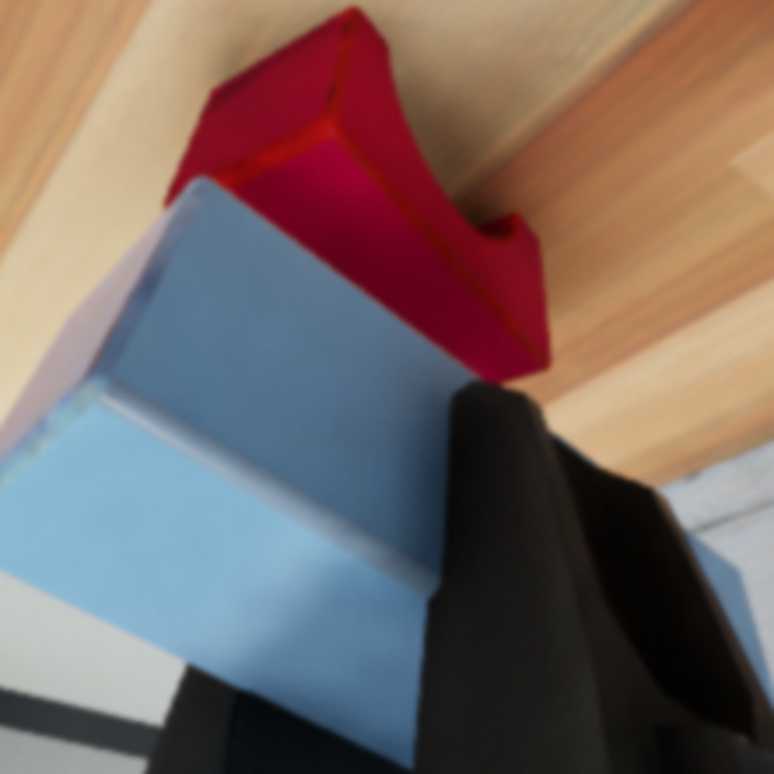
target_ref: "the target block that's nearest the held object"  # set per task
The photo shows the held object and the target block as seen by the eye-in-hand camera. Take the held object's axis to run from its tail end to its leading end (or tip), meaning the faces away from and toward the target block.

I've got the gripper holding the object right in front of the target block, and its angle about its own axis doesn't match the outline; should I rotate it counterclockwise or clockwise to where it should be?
Rotate it 14° clockwise.
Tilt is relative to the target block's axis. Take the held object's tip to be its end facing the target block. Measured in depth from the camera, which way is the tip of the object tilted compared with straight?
Away from the camera
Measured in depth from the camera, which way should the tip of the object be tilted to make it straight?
Toward the camera
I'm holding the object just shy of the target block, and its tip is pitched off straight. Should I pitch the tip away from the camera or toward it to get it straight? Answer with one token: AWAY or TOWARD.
TOWARD
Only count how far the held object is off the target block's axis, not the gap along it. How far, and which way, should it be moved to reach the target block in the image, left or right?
9.3 mm left
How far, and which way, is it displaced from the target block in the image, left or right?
9.3 mm right
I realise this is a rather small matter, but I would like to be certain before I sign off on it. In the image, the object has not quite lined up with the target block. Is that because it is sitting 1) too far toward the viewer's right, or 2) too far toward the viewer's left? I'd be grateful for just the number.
1
